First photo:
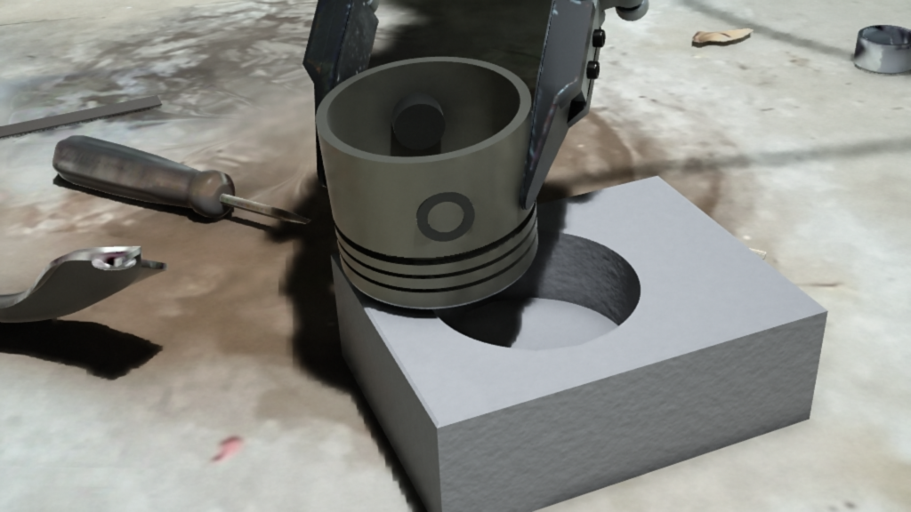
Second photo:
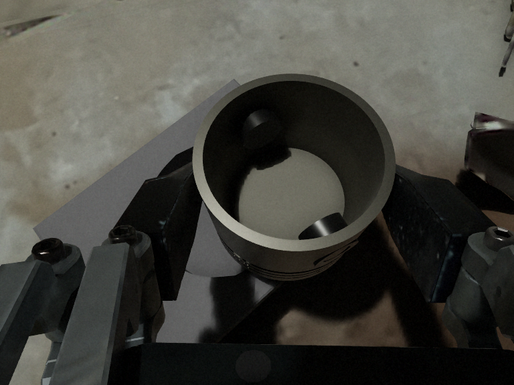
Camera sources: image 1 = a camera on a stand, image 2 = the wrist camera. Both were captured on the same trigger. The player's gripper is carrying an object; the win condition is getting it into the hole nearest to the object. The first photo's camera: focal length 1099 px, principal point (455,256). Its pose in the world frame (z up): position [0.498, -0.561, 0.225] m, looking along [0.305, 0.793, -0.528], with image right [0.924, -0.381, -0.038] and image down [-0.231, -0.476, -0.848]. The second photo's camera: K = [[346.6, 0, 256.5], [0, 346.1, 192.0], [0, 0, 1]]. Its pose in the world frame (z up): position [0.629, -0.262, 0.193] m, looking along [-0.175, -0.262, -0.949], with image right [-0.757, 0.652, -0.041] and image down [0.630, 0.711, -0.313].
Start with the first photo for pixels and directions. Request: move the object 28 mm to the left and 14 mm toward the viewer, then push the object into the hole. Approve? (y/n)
No. That move goes the wrong way. Tilt the object's top 3 deg to the right and 5 deg away from the viewer, pivoting on its leading end. Shift the object 28 mm to the right and 14 mm toward the viewer. Then push it straight in.
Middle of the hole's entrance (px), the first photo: (532,285)
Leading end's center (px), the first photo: (439,247)
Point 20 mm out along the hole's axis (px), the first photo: (532,228)
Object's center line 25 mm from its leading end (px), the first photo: (431,180)
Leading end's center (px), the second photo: (284,209)
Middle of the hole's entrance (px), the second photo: (216,205)
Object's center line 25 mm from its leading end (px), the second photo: (288,186)
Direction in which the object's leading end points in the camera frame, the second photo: [0.02, 0.40, 0.92]
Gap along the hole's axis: 6 mm
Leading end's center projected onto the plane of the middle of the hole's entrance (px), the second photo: (284,213)
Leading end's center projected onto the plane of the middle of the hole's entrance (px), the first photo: (440,263)

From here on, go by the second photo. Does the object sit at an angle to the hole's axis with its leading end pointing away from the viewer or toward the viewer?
Toward

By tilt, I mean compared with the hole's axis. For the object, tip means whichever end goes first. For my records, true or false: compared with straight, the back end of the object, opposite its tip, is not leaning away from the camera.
False
